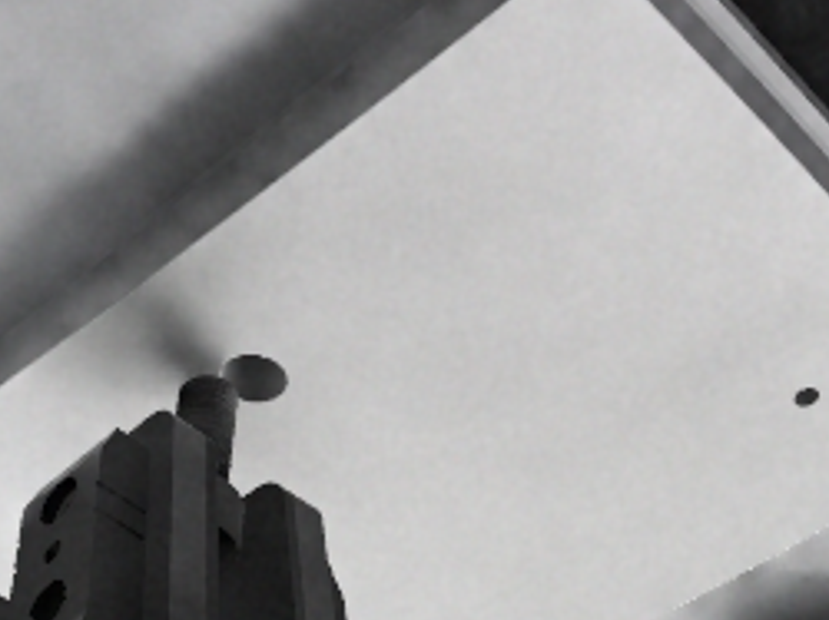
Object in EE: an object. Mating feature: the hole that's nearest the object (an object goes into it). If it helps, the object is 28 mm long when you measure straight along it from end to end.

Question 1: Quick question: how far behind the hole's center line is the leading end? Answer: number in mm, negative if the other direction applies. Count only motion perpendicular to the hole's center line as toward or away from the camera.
0.9
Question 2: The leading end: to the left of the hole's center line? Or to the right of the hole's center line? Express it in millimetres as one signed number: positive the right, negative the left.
-5.6
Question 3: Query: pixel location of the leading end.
x=208, y=395
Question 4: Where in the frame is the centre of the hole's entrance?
x=253, y=379
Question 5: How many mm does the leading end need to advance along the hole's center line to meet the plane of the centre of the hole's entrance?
3.5 mm
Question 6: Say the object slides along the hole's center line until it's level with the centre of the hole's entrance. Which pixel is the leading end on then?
x=212, y=377
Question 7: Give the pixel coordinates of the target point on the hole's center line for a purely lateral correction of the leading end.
x=250, y=397
